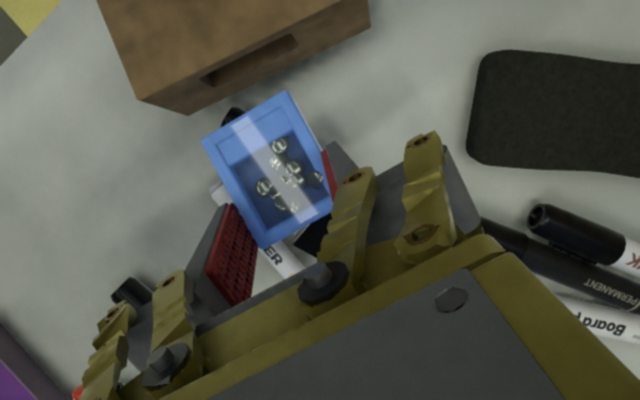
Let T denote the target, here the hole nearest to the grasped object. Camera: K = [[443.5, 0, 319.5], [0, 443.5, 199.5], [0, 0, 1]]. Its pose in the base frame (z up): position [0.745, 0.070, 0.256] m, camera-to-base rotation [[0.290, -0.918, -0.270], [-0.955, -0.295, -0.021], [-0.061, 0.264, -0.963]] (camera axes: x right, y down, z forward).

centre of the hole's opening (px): (249, 62)
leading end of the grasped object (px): (246, 117)
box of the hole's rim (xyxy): [197, 32, 299, 88]
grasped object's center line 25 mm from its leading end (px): (274, 167)
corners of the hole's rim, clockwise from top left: (197, 78), (290, 32), (299, 46), (214, 88)
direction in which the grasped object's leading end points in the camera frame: [-0.48, -0.88, 0.02]
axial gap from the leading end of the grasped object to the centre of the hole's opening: 22.1 mm
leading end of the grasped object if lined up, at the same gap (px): (269, 108)
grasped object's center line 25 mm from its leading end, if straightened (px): (268, 169)
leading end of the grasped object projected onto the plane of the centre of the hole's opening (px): (227, 70)
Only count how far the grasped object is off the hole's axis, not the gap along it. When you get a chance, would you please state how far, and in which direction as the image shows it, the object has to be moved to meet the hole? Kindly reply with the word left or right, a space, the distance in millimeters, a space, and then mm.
right 10.5 mm
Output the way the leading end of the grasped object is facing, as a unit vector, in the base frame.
[0.66, 0.72, -0.22]
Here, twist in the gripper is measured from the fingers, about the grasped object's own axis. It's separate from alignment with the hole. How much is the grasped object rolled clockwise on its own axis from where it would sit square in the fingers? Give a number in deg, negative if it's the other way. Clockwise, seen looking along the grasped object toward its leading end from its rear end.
1
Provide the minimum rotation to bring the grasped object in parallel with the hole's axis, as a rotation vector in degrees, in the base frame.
[-2, 0, -6]
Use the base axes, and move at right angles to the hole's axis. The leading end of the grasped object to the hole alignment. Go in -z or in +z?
-z
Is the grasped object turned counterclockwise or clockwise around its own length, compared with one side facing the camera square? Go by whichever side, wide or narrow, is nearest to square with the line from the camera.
counterclockwise
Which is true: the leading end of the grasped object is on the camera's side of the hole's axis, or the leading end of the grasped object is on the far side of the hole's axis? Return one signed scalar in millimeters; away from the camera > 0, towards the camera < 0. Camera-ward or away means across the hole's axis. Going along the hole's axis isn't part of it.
-0.2
